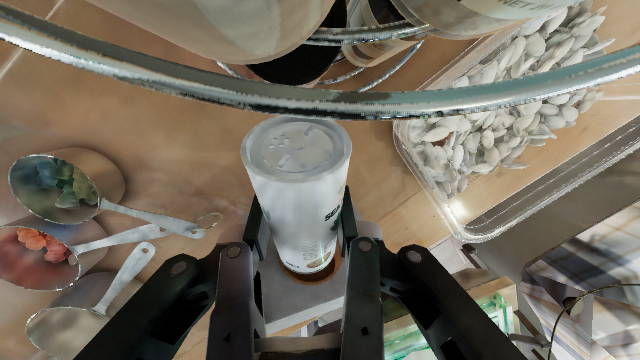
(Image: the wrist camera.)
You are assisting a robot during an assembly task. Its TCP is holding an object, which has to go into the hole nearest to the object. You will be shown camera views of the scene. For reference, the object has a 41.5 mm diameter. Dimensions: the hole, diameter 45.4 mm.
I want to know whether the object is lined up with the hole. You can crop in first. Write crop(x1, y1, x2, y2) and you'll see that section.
crop(190, 110, 420, 340)
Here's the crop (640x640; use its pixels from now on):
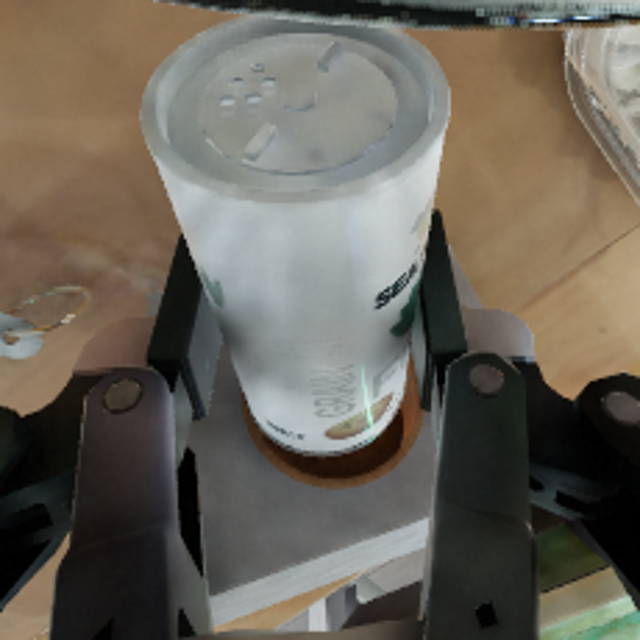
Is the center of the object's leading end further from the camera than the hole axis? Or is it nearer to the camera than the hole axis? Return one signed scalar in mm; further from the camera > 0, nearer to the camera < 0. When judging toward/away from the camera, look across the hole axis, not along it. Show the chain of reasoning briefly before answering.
Leading end at (325, 371), hole at (334, 389)
Gap along the axis ≈ 11.5 mm
Pushed straight in, it lands at (321, 391)
Its miss has a component of 4.8 px nearer to the camera
Scale that way ≈ 3.54 px/mm
Offset = 4.8 / 3.54 = 1.4 mm
Final answer: -1.4
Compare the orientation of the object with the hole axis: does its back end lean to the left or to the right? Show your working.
Leading end at (325, 371)
50 mm back along its center line: (314, 260)
If it were straight, that would be at (350, 251)
The difference has a component of 32.5 px to the left
At about 5.24 px/mm, that's 32.5 / 5.24 = 6.2 mm
Its back end leans asin(6.2 / 50) = 7° that way, so its leading end points to the right
Final answer: left
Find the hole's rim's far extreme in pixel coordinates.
(350, 318)
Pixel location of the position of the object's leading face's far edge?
(341, 301)
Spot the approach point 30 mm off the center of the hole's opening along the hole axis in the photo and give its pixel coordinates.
(348, 333)
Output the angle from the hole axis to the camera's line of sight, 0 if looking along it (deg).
25
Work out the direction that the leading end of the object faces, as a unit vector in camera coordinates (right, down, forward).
[-0.01, 0.66, 0.75]
